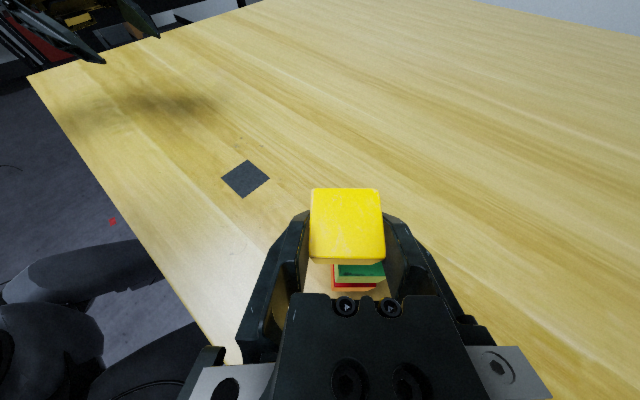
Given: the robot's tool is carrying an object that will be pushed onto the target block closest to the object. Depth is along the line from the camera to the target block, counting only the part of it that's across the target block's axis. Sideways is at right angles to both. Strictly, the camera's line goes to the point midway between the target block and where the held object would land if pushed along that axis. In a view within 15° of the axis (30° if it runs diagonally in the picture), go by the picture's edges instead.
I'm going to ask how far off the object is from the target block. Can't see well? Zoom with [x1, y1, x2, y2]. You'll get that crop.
[250, 170, 440, 360]
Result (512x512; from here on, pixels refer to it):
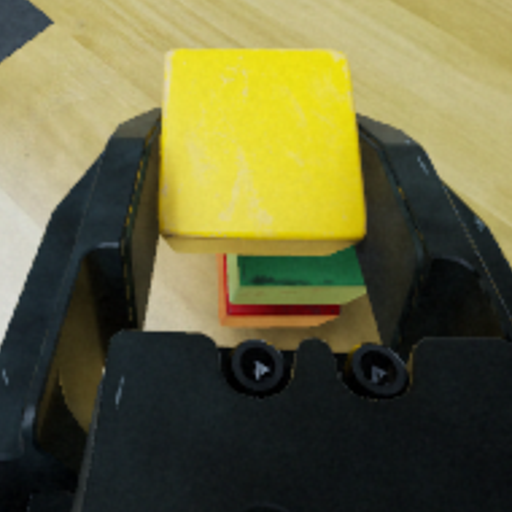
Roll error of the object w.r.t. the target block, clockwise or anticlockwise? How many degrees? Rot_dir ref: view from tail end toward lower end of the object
1° clockwise
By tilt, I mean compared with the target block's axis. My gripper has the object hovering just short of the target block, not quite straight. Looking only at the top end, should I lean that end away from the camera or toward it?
Away from the camera.
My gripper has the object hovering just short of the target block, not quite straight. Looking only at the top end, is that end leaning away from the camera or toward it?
Toward the camera.
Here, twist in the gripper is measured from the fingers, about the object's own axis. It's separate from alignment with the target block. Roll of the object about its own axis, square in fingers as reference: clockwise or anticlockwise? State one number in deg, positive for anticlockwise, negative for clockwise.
1
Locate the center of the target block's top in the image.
[303, 213]
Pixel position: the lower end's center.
[247, 178]
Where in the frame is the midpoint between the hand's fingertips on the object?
[252, 116]
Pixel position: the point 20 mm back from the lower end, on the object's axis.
[252, 160]
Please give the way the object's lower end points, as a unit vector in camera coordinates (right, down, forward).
[0.04, 0.39, 0.92]
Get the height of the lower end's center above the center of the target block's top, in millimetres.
16.2
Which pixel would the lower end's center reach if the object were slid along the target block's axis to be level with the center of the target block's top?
[241, 196]
